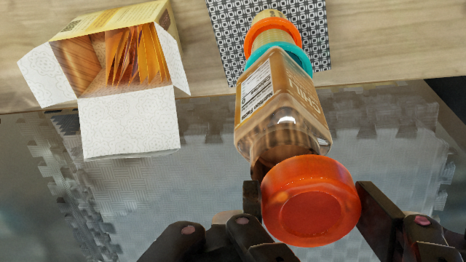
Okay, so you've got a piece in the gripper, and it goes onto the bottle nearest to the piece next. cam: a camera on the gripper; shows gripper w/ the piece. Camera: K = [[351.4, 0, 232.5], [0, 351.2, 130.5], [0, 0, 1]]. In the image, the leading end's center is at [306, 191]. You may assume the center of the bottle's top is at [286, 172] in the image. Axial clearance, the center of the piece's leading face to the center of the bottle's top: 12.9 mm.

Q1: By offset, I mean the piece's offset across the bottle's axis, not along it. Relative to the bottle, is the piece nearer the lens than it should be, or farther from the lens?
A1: Farther
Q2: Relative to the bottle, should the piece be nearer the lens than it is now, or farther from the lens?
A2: Nearer
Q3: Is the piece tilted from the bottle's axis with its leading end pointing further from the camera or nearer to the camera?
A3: Further
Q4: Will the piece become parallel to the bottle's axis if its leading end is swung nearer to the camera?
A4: Yes
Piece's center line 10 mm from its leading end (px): [309, 206]
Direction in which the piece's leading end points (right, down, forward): [0.01, -0.54, 0.84]
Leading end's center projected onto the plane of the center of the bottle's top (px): [302, 173]
